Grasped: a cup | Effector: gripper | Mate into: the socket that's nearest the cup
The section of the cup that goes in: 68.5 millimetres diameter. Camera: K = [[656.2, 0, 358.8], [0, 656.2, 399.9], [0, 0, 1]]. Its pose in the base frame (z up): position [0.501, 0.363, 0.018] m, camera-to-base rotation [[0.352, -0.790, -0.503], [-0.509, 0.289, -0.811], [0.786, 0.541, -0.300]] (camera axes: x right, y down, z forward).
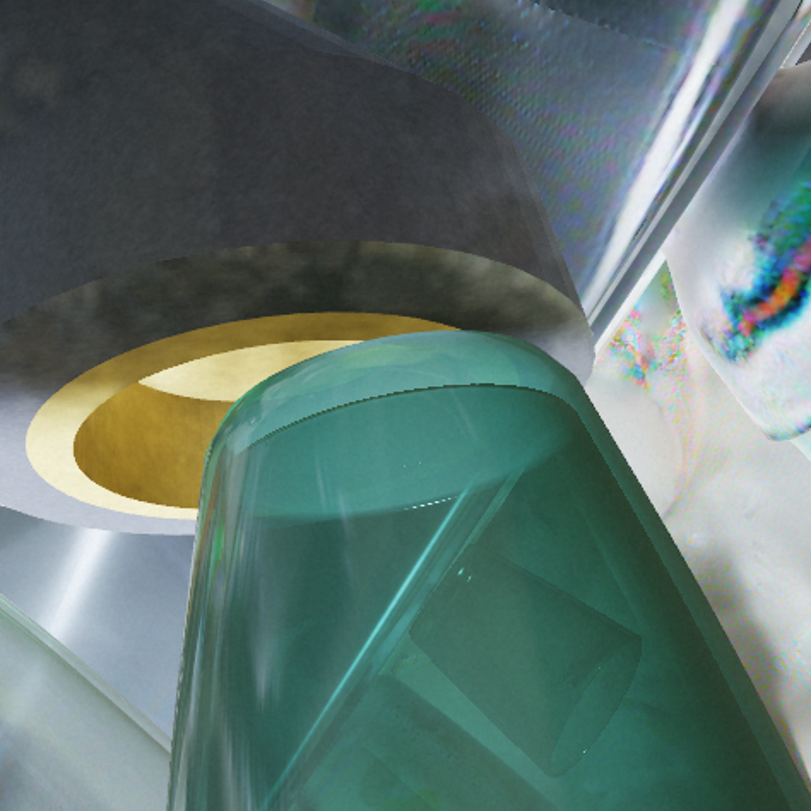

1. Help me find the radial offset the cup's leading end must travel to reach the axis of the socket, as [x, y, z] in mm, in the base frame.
[-14.0, 5.7, -12.0]
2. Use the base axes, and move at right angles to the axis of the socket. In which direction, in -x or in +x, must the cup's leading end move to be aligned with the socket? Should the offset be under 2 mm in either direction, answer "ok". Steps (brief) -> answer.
Move right ≈ -17.8 mm, along [0.46, -0.58, 0.67]
Move away from the camera ≈ 7.5 mm, along [-0.78, -0.63, -0.01]
x: -17.8 × 0.46 + 7.5 × -0.78 = -14.0 mm
=> -x
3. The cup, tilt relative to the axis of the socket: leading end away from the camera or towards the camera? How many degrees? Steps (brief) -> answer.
Leading end at (389, 418)
50 mm back along its center line: (458, 756)
If it were straight, that would be at (460, 757)
The difference has a component of 1.0 px away from the camera
At about 0.92 px/mm, that's 1.0 / 0.92 = 1.1 mm
Its tail end leans asin(1.1 / 50) = 1° that way, so its leading end points towards the camera
=> towards, 1°
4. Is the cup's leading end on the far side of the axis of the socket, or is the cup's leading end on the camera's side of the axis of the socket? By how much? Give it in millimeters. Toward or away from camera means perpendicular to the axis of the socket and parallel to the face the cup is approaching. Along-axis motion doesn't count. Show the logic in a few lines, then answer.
Leading end at (389, 418), socket at (287, 445)
Gap along the axis ≈ 1.4 mm
Pushed straight in, it lands at (388, 410)
Its miss has a component of 17.3 px towards the camera
Scale that way ≈ 2.29 px/mm
Offset = 17.3 / 2.29 = 7.6 mm
=> camera's side, 7.6 mm
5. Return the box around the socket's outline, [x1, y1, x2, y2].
[72, 340, 482, 509]
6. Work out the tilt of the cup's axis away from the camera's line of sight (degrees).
68°
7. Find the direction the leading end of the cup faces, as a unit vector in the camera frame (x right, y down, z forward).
[-0.17, -0.90, 0.41]
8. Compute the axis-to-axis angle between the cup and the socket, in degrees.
1°
